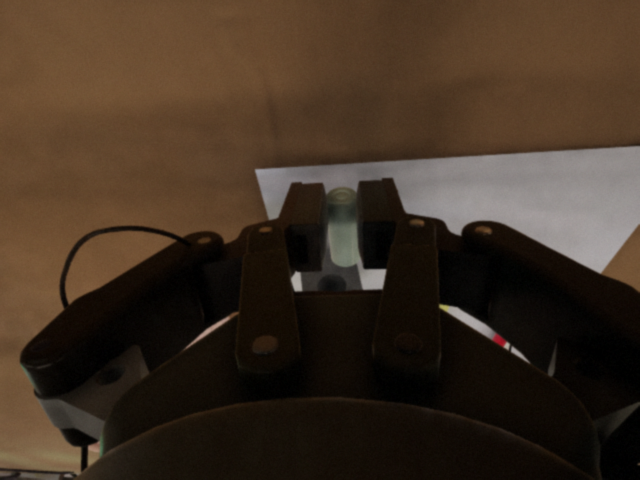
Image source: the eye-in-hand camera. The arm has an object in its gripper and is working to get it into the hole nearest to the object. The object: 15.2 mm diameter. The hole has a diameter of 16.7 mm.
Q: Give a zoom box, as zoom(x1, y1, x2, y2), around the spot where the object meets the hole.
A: zoom(260, 160, 440, 340)
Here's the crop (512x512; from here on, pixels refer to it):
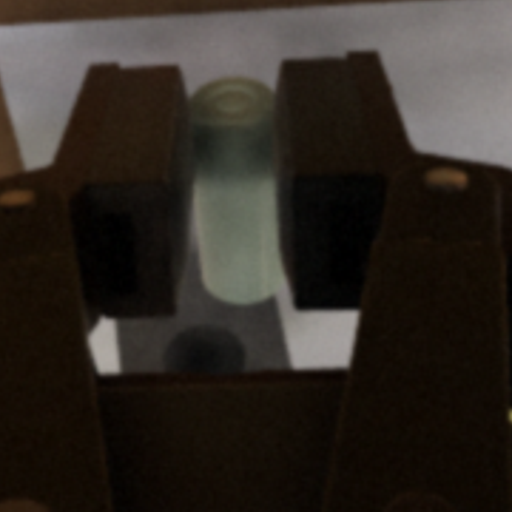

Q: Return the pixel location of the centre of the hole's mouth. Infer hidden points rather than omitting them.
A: (204, 358)

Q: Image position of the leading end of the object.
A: (243, 275)

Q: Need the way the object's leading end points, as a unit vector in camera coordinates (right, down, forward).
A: [0.09, 0.74, 0.66]

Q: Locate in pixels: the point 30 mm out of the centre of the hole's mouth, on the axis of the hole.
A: (193, 263)

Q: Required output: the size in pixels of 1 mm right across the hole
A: 5.0

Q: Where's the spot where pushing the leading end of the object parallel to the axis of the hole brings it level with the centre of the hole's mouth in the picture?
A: (249, 357)

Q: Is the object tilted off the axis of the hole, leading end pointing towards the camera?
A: yes

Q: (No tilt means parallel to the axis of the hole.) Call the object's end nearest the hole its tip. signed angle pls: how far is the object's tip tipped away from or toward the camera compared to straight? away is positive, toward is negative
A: -7°

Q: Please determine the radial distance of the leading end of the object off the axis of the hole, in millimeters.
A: 9 mm
